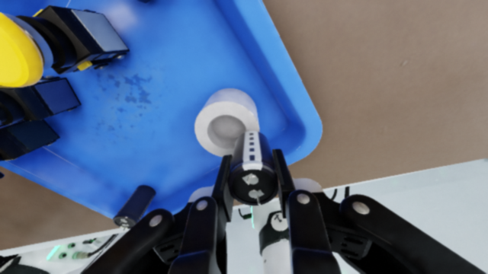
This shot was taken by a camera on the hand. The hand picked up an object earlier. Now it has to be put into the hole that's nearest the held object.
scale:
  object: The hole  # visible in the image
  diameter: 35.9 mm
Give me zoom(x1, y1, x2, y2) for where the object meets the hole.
zoom(170, 80, 330, 240)
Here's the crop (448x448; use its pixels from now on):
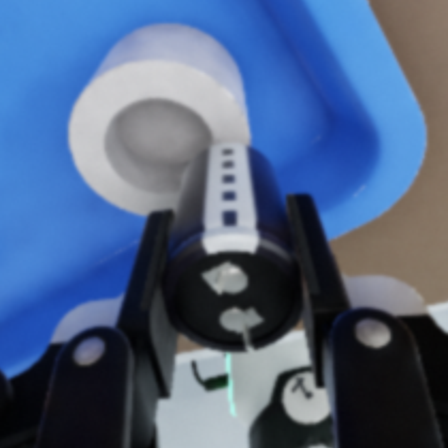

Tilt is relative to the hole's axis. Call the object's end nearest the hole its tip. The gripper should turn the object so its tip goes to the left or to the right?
So the tip goes to the left.

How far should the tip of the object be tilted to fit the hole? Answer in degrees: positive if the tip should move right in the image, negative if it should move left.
-2°

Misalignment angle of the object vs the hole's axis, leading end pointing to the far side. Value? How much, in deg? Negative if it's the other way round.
9

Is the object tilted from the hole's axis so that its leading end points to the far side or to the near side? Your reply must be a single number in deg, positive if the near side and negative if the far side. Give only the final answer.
-9
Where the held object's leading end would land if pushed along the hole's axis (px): [229, 171]
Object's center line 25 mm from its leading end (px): [231, 228]
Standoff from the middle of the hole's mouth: 8.3 mm
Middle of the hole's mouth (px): [159, 149]
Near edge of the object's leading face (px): [235, 141]
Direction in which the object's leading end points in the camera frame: [0.04, -0.39, 0.92]
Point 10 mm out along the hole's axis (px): [156, 166]

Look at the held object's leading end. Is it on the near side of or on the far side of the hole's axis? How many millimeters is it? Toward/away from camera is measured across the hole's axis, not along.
6.8 mm to the far side
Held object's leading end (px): [229, 186]
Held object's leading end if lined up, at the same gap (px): [156, 163]
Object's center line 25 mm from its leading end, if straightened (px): [232, 241]
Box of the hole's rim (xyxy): [104, 98, 214, 193]
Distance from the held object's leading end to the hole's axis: 24.3 mm
